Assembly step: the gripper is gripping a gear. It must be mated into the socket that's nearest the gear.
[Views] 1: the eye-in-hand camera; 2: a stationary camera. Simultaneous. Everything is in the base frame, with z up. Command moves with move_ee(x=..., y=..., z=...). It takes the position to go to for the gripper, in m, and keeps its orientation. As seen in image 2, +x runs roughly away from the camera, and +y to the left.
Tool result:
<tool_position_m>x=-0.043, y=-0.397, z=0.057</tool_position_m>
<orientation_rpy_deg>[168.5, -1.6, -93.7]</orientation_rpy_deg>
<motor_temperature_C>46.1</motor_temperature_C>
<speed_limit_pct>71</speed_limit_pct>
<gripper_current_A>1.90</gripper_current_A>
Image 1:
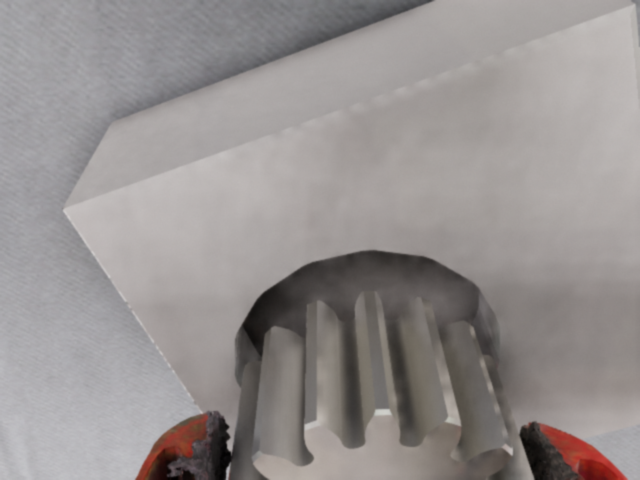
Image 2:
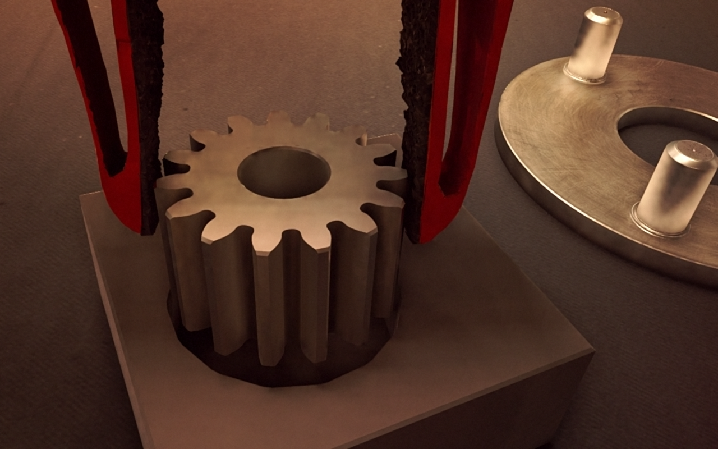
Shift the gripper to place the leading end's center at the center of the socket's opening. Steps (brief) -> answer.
Now at x=-0.043, y=-0.397, z=0.057
Move by x=0.002, y=0.000, z=-0.005
x: -0.043 + 0.002 = -0.041
y: -0.397 + 0.000 = -0.397
z: 0.057 - 0.005 = 0.052
So: move_ee(x=-0.041, y=-0.397, z=0.052)
